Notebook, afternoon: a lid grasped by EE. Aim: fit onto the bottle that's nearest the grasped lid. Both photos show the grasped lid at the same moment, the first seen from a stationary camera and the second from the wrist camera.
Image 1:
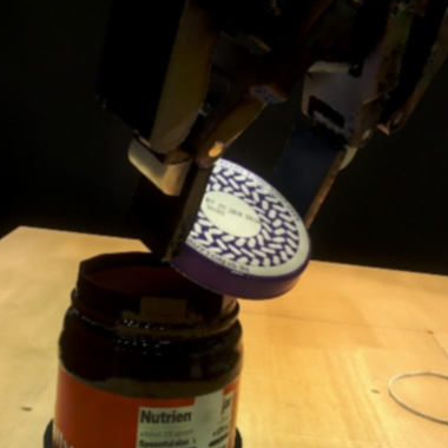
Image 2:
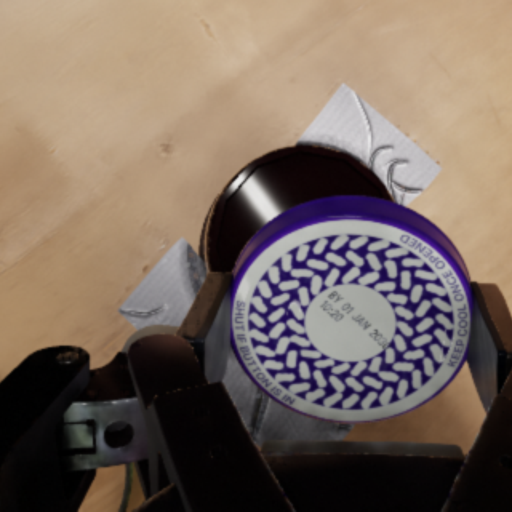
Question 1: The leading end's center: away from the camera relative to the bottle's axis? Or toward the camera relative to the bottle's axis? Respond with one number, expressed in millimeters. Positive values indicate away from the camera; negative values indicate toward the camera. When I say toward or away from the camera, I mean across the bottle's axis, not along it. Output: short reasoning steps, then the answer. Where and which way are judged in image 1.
Leading end at (220, 230), bottle at (158, 272)
Gap along the axis ≈ 19.5 mm
Pushed straight on, it lands at (214, 281)
Its miss has a component of 3.0 px toward the camera
Scale that way ≈ 0.77 px/mm
Offset = 3.0 / 0.77 = 3.9 mm
So: -3.9
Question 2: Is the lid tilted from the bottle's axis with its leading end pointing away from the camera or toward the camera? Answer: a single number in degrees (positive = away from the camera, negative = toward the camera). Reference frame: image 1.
+26
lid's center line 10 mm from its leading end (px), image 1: (232, 210)
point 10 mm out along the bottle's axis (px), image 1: (161, 246)
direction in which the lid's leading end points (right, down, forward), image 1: [-0.43, 0.69, 0.58]
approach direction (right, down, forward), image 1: [-0.11, 0.97, 0.23]
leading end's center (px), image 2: (349, 304)
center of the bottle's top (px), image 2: (307, 239)
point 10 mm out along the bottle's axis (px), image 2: (308, 238)
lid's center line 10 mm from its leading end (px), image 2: (350, 327)
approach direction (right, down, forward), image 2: [-0.05, 0.21, 0.98]
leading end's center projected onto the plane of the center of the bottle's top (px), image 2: (343, 300)
